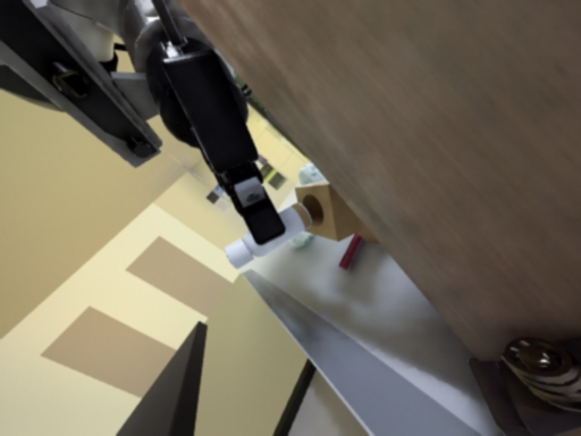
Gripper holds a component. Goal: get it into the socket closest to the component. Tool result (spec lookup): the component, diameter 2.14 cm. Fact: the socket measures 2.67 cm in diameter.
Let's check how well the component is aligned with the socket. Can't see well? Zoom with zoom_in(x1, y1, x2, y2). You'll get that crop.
zoom_in(170, 150, 340, 320)
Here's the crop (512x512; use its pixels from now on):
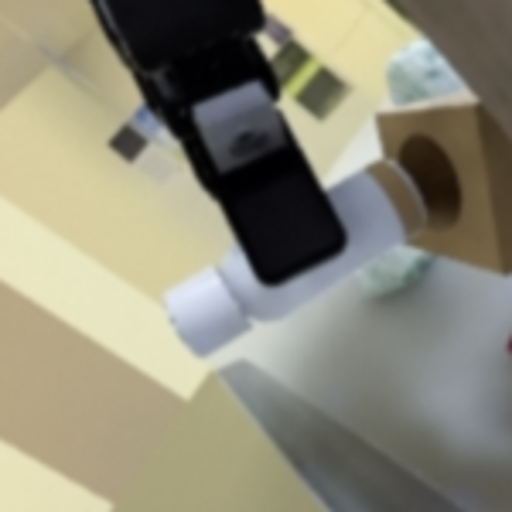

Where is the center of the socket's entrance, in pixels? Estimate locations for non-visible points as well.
[427, 184]

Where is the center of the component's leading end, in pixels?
[405, 192]

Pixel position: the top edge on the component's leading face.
[385, 157]

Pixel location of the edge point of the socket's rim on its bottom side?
[444, 232]

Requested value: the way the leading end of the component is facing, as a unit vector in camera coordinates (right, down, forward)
[0.84, -0.50, 0.23]

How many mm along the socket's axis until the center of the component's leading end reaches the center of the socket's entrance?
7.0 mm

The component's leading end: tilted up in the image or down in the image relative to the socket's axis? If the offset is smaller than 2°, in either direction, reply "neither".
up

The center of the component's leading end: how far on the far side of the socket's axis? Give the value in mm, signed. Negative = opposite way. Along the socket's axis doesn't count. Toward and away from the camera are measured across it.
0.2

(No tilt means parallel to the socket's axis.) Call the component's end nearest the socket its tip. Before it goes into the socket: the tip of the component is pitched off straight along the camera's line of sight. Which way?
Toward the lens

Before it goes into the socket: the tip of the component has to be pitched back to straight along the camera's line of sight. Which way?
Away from the lens

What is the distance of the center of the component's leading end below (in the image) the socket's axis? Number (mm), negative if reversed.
0.1
